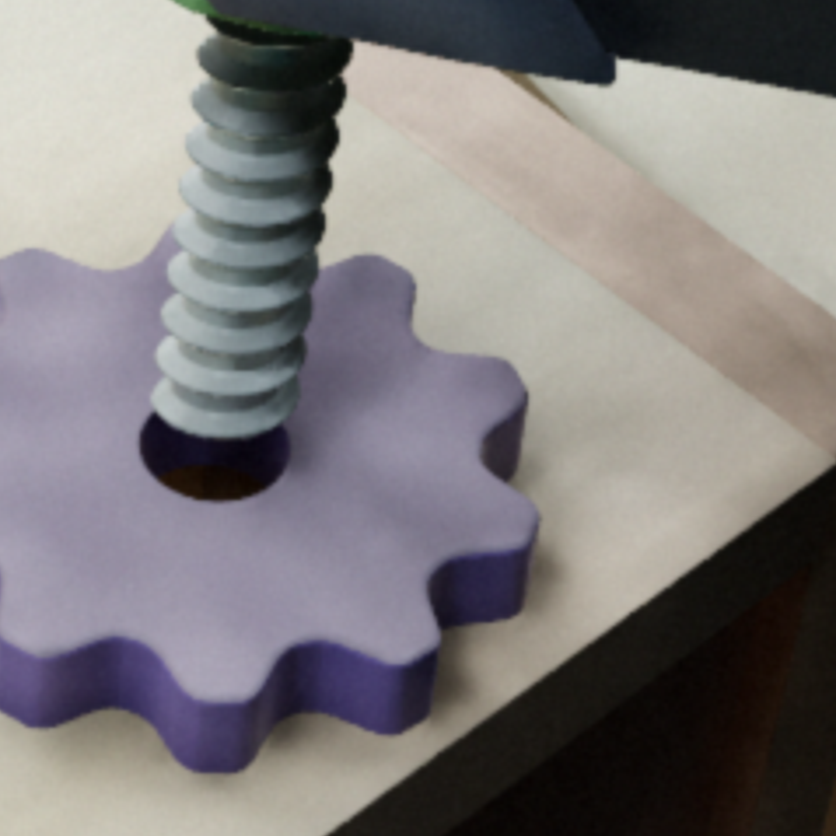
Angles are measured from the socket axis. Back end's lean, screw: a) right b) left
a

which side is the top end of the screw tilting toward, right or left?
right

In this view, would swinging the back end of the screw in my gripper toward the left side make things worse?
No

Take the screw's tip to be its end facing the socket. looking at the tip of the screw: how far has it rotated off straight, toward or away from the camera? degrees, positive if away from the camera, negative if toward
-11°

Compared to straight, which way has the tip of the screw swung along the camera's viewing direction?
Toward the camera
